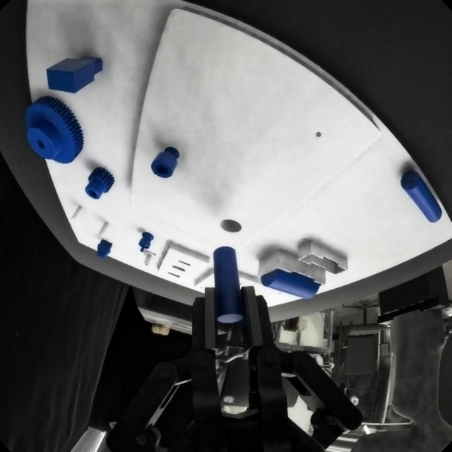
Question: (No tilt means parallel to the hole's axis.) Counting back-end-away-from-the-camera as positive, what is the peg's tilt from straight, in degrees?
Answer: -13 degrees
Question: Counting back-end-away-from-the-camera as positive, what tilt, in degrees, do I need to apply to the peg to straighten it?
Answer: 13 degrees
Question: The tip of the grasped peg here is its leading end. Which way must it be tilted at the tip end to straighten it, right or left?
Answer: right
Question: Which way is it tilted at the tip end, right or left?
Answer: left
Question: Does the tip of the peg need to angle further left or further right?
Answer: Further right
